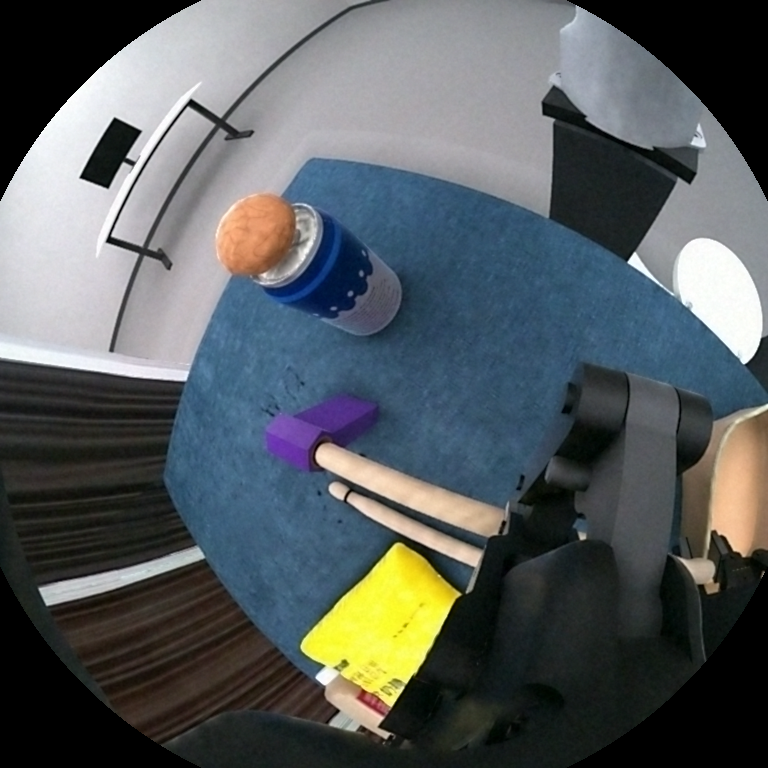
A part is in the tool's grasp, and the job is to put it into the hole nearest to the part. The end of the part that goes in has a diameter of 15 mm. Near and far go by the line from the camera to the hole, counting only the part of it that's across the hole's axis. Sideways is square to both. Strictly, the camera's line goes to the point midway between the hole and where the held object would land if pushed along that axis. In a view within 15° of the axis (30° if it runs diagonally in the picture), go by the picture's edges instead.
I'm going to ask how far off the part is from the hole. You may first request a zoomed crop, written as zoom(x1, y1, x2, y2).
zoom(260, 390, 400, 530)
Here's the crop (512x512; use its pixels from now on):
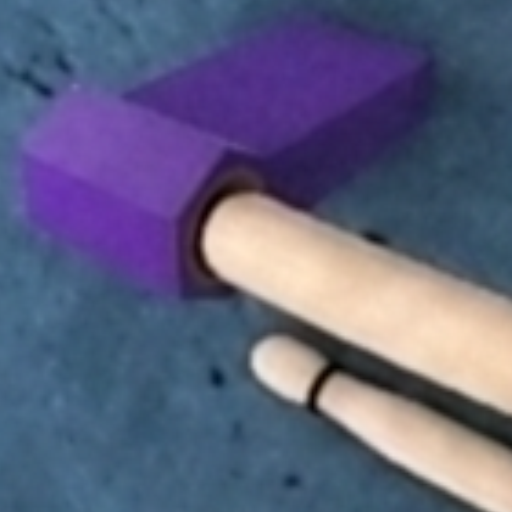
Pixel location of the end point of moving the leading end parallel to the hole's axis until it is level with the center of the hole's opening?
[215, 223]
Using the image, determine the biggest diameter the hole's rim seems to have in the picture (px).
110 px
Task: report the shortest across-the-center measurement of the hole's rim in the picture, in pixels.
60 px
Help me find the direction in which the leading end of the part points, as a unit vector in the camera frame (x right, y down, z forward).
[-0.84, -0.21, 0.51]
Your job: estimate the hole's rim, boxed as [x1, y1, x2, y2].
[192, 175, 261, 278]
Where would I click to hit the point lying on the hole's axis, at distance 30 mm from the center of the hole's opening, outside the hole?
[377, 289]
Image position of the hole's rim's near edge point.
[199, 215]
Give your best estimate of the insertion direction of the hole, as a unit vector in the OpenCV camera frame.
[-0.88, -0.22, 0.43]
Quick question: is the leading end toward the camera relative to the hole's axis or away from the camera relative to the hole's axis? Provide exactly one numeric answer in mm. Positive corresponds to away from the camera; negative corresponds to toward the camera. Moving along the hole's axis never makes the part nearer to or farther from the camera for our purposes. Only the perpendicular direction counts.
-4
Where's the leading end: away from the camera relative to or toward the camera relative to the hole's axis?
toward
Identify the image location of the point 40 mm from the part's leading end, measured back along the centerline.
[420, 318]
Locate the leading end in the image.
[222, 227]
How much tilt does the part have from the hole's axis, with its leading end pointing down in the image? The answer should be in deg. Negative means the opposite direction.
-2
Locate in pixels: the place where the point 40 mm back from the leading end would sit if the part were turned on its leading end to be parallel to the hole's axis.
[432, 313]
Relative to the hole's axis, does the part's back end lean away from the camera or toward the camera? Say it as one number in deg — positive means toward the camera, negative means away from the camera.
5
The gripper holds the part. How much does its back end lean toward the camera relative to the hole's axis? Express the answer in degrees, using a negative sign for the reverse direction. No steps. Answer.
5
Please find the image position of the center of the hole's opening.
[227, 227]
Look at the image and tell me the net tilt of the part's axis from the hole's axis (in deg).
5°
